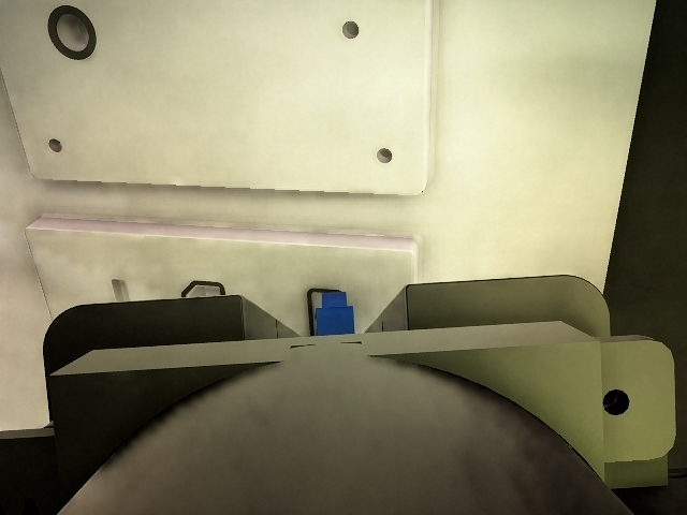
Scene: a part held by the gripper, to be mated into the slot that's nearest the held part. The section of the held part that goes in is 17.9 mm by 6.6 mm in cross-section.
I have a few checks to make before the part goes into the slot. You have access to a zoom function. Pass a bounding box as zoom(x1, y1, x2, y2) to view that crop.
zoom(260, 230, 420, 390)
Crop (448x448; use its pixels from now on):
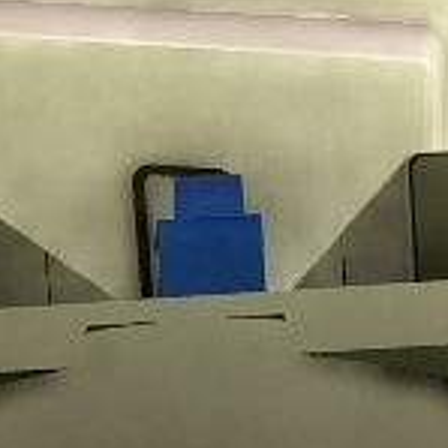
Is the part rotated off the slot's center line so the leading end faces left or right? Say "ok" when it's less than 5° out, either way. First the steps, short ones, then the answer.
Leading end at (212, 252)
10 mm back along its center line: (215, 312)
If it were straight, that would be at (189, 312)
The difference has a component of 23.5 px right
At about 10.68 px/mm, that's 23.5 / 10.68 = 2.2 mm
Its rear end leans asin(2.2 / 10) = 13° that way, so its leading end points left
Answer: Left
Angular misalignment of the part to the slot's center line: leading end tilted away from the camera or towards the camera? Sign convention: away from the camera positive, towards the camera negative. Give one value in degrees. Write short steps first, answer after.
Leading end at (212, 252)
10 mm back along its center line: (215, 312)
If it were straight, that would be at (189, 312)
The difference has a component of 7.4 px towards the camera
At about 8.42 px/mm, that's 7.4 / 8.42 = 0.9 mm
Its rear end leans asin(0.9 / 10) = 5° that way, so its leading end points away from the camera
Answer: +5
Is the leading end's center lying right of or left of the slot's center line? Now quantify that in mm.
1.7 mm right
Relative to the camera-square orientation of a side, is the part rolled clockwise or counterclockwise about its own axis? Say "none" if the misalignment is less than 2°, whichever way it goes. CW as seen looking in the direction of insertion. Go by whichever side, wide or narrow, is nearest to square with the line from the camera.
none
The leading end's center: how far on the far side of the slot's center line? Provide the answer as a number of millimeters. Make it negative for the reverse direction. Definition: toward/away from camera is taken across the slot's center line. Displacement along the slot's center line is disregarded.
-5.6
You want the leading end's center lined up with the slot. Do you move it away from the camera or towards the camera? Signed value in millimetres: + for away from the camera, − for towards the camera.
+5.6
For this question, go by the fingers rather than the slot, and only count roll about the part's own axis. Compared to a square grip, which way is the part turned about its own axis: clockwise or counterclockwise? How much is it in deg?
1° clockwise
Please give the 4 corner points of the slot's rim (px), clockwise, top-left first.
(149, 178), (222, 184), (230, 342), (160, 336)
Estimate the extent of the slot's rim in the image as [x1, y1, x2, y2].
[149, 178, 230, 342]
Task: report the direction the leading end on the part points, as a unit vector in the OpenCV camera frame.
[-0.04, -0.47, 0.88]
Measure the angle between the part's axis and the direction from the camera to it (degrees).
34
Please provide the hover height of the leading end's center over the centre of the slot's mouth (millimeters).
4.7
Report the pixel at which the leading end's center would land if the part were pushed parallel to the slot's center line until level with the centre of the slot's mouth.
(222, 226)
